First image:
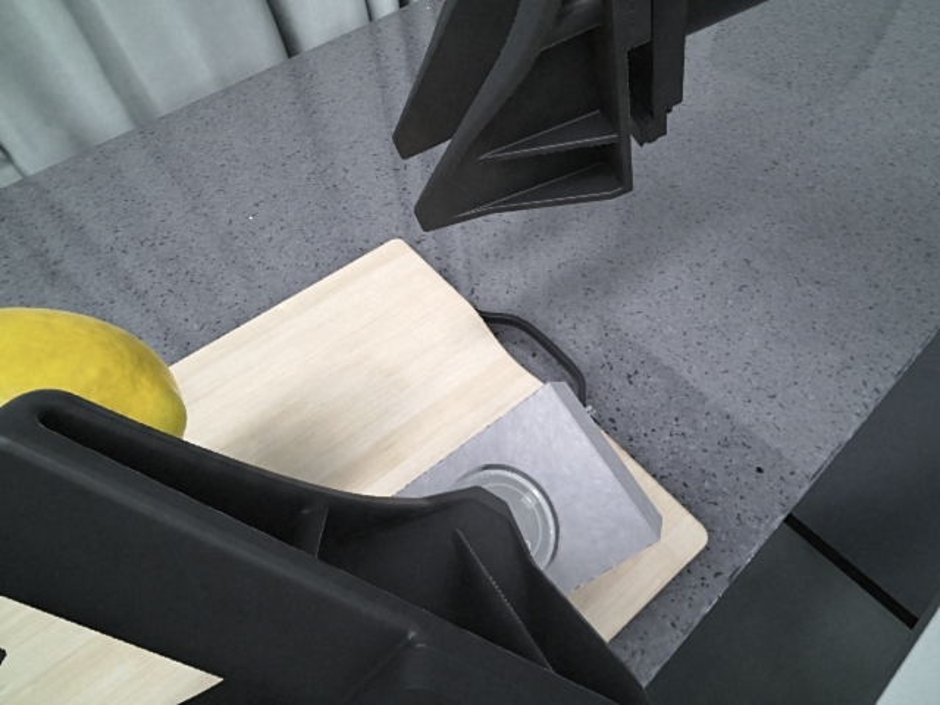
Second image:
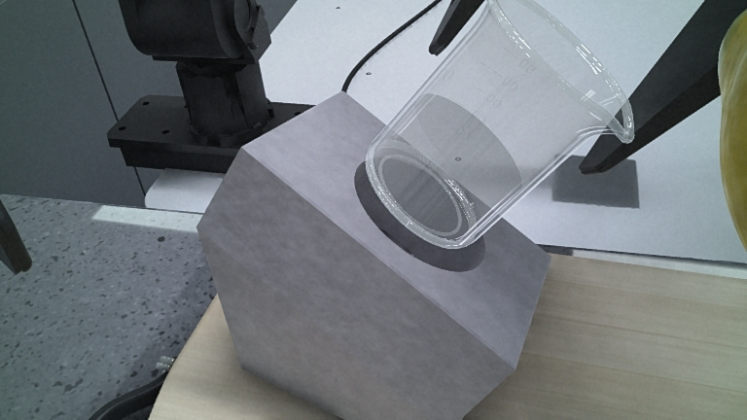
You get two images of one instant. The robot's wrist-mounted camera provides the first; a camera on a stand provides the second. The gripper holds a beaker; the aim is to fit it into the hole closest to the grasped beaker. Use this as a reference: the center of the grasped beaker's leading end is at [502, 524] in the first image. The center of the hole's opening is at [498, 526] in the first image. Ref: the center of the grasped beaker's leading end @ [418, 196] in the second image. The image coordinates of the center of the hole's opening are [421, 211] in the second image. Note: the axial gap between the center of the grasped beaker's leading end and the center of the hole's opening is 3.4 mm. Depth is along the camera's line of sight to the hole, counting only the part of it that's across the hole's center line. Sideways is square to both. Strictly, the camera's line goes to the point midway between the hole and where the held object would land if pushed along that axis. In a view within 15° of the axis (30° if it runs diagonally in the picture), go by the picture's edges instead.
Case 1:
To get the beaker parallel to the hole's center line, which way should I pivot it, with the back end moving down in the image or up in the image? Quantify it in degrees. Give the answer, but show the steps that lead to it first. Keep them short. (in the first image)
Leading end at [502, 524]
10 mm back along its center line: [491, 532]
If it were straight, that would be at [493, 531]
The difference has a component of 1.7 px down in the image
At about 2.85 px/mm, that's 1.7 / 2.85 = 0.6 mm
Its back end leans asin(0.6 / 10) = 3° that way, so its leading end points up in the image
Final answer: Up, 3°
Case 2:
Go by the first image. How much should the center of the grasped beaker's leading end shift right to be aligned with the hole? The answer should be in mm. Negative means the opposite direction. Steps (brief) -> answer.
Leading end at [502, 524], hole at [498, 526]
Gap along the axis ≈ 3.4 mm
Pushed straight in, it lands at [505, 521]
Its miss has a component of 7.3 px right
Scale that way ≈ 2.51 px/mm
Offset = 7.3 / 2.51 = 2.9 mm
Final answer: -2.9
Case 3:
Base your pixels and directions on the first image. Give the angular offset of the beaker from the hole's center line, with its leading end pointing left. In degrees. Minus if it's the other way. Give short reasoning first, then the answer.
Leading end at [502, 524]
10 mm back along its center line: [491, 532]
If it were straight, that would be at [493, 531]
The difference has a component of 2.0 px left
At about 2.66 px/mm, that's 2.0 / 2.66 = 0.8 mm
Its back end leans asin(0.8 / 10) = 5° that way, so its leading end points right
Final answer: -5
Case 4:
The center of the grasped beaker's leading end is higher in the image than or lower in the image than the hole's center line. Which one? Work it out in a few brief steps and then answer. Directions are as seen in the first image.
Leading end at [502, 524], hole at [498, 526]
Gap along the axis ≈ 3.4 mm
Pushed straight in, it lands at [505, 521]
Its miss has a component of 5.1 px up in the image
Scale that way ≈ 2.66 px/mm
Offset = 5.1 / 2.66 = 1.9 mm
Final answer: Higher
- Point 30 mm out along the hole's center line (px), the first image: [468, 549]
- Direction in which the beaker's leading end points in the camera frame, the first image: [0.44, -0.01, 0.90]
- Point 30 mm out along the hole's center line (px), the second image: [480, 138]
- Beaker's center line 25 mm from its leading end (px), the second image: [473, 140]
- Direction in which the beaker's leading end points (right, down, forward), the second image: [-0.59, 0.62, 0.52]
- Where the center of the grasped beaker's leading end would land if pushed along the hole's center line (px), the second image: [412, 203]
